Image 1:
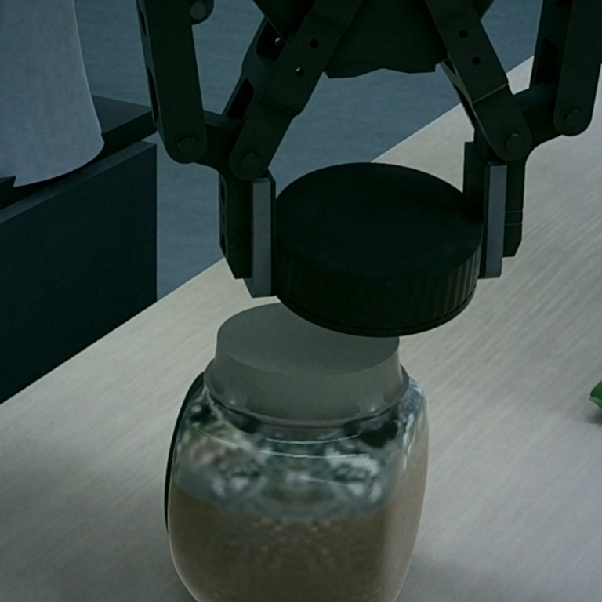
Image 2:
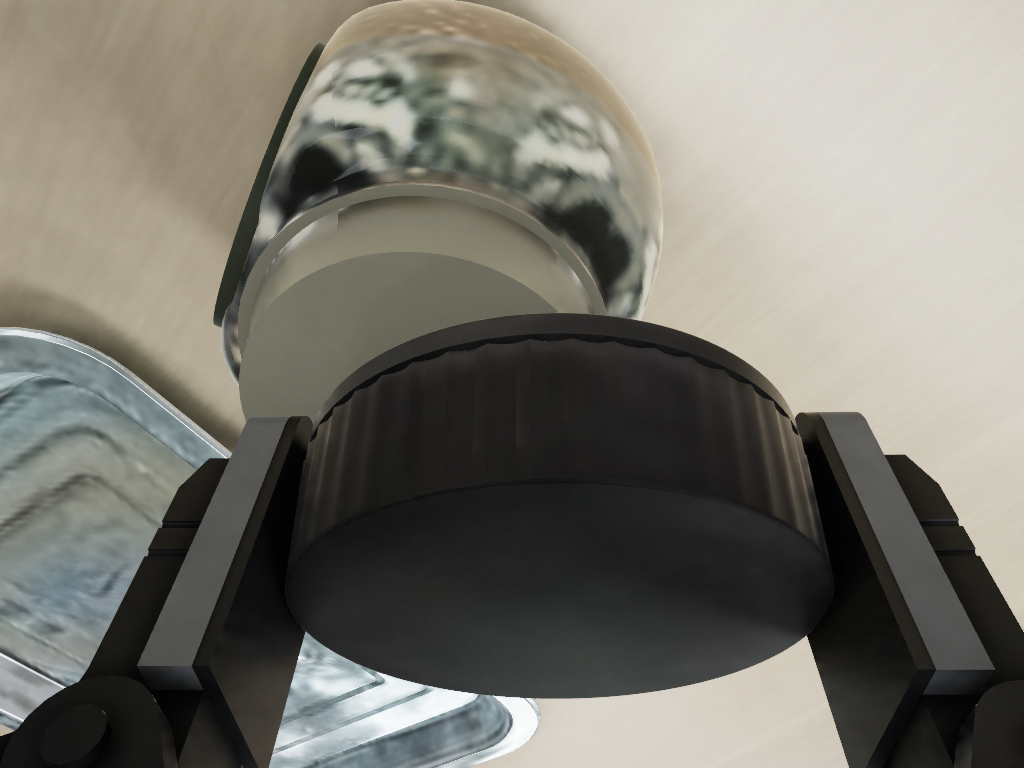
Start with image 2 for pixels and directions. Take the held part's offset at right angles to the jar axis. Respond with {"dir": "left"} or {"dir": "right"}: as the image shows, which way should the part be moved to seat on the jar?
{"dir": "left"}
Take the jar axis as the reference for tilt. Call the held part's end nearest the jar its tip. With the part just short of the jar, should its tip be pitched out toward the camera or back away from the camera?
Back away from the camera
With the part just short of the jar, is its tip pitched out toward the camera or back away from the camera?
Out toward the camera
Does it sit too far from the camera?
No.
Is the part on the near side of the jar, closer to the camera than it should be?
Yes
